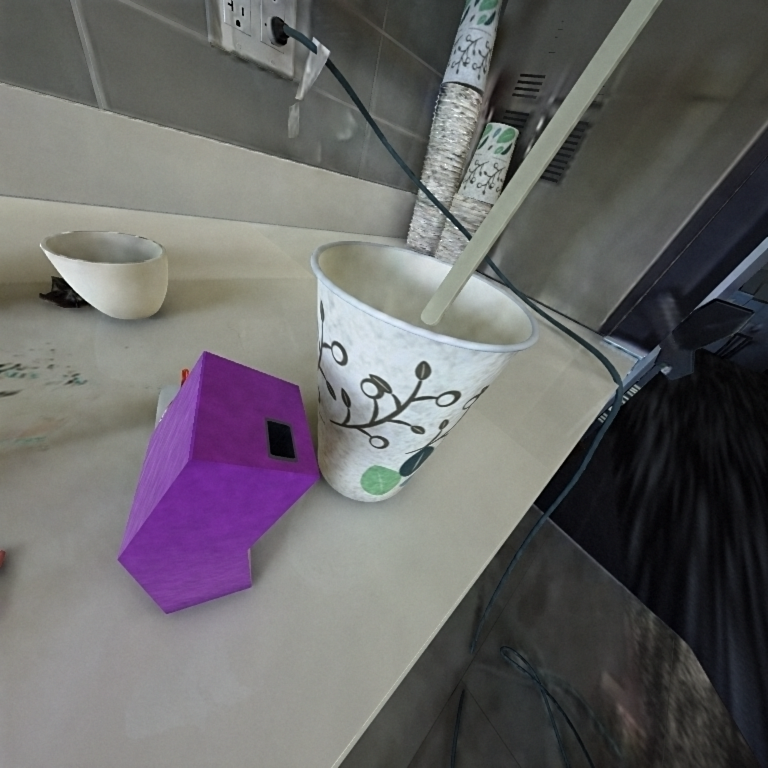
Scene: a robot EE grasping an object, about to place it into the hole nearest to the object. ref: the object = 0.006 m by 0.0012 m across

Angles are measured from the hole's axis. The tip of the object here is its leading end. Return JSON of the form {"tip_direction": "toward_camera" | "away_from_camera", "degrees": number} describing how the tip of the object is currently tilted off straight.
{"tip_direction": "toward_camera", "degrees": 6}

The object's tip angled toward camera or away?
toward

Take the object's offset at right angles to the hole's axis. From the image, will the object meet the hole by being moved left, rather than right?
Yes

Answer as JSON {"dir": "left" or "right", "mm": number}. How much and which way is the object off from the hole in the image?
{"dir": "right", "mm": 8.1}

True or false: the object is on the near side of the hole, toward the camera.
False

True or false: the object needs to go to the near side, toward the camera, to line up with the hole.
True

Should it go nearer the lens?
Yes

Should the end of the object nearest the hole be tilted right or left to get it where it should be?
left

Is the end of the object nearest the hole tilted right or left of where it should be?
right
